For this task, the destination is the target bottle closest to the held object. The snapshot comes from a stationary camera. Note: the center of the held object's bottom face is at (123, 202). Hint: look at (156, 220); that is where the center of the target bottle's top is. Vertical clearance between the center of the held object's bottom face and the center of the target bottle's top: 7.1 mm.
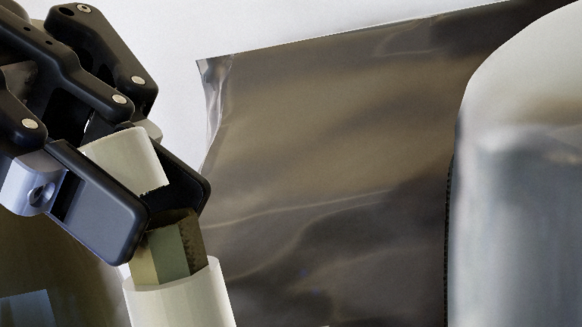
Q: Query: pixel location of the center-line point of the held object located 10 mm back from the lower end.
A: (110, 173)

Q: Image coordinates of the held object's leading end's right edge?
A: (169, 183)

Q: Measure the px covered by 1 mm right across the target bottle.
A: 3.3

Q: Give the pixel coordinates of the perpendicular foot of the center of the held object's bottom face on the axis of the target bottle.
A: (151, 198)

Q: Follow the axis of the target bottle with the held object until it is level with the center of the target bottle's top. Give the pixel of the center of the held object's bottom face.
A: (128, 224)

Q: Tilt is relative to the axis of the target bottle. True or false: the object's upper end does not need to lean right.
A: false

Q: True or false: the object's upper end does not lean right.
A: true

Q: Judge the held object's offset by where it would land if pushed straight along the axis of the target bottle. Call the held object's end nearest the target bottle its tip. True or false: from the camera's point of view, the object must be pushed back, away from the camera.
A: False

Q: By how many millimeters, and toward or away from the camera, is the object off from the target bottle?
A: 3.9 mm away from the camera.

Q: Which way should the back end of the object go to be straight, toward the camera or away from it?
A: Toward the camera, by 13°.

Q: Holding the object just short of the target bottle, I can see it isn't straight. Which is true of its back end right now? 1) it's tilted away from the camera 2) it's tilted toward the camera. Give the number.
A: 1

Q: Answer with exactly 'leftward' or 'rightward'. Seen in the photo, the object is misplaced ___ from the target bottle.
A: leftward

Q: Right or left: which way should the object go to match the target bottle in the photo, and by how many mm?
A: Right, 8.6 mm
